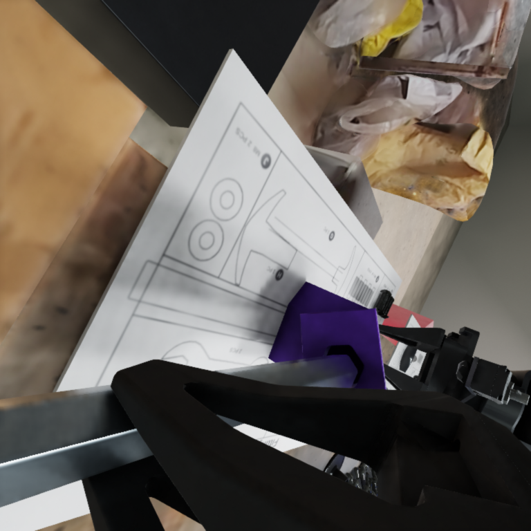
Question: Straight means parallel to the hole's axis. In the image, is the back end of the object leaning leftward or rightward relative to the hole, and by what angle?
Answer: Leftward, 18°
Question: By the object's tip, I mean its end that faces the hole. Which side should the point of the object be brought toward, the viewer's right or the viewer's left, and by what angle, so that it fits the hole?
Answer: The viewer's left, 18°
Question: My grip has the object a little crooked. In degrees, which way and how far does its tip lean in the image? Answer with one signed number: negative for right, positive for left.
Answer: -18°
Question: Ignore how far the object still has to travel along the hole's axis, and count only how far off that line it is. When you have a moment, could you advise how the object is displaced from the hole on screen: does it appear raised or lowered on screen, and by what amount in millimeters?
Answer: Lowered, 2 mm
